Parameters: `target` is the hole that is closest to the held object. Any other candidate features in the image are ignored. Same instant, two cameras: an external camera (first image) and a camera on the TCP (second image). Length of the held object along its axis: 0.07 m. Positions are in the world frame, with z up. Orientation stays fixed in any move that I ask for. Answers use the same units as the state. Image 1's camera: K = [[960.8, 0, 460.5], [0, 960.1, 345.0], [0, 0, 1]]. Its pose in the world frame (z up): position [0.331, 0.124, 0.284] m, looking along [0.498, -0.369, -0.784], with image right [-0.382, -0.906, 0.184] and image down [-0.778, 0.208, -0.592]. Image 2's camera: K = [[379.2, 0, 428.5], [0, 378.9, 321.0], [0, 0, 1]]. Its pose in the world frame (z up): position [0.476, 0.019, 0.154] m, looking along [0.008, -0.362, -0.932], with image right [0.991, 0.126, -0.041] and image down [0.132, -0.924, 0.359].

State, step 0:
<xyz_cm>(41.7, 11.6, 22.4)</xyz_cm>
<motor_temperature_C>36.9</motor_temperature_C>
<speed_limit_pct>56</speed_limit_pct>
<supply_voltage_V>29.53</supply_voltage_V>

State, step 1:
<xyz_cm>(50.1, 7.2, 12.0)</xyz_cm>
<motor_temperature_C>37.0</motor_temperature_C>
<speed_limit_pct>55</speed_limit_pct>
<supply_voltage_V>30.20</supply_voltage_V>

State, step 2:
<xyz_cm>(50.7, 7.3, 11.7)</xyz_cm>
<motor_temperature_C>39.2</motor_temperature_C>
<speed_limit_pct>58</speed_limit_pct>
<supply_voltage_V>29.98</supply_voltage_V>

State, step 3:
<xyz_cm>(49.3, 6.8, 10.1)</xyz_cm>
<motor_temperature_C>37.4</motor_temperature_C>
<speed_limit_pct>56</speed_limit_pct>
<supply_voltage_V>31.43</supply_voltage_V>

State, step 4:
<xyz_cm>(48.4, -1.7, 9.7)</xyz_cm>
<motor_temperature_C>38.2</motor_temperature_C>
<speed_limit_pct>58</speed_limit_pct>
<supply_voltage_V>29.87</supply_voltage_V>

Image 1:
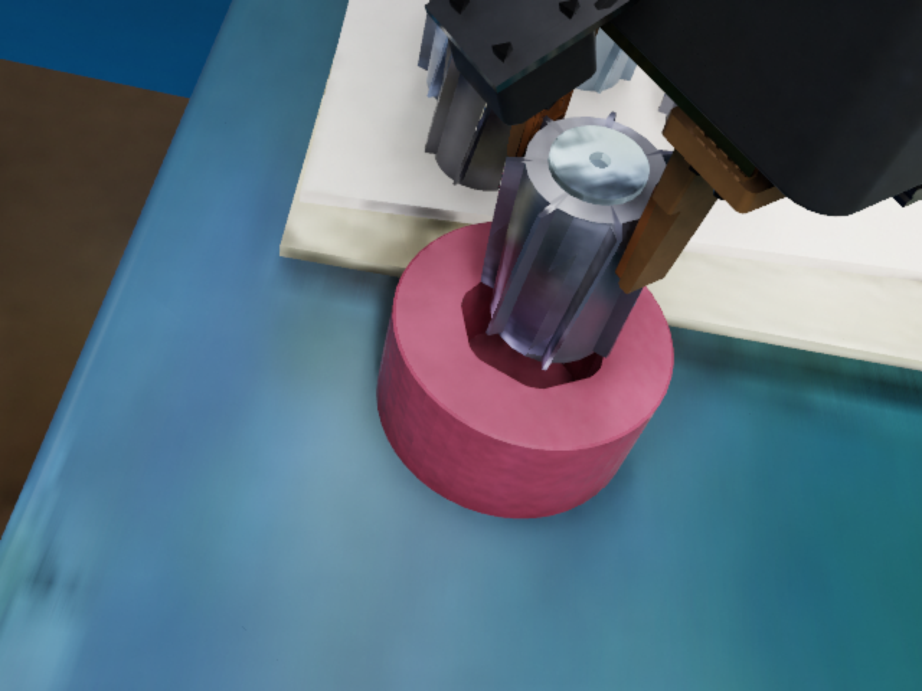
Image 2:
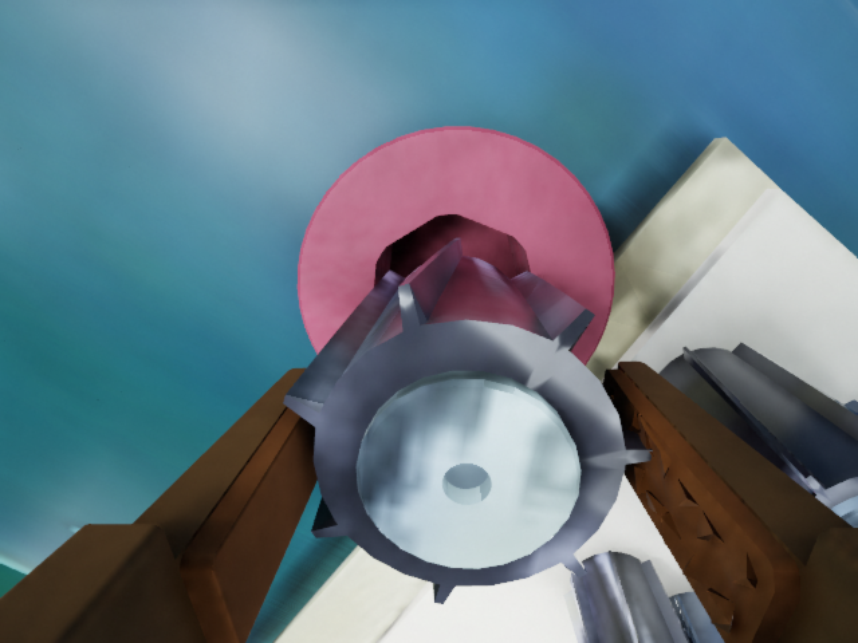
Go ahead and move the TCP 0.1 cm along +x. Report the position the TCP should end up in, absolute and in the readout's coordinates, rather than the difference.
(48.5, -1.7, 9.7)

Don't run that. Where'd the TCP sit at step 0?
(41.7, 11.6, 22.4)

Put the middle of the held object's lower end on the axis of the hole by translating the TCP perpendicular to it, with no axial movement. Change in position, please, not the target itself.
(-0.2, 0.5, 0.0)
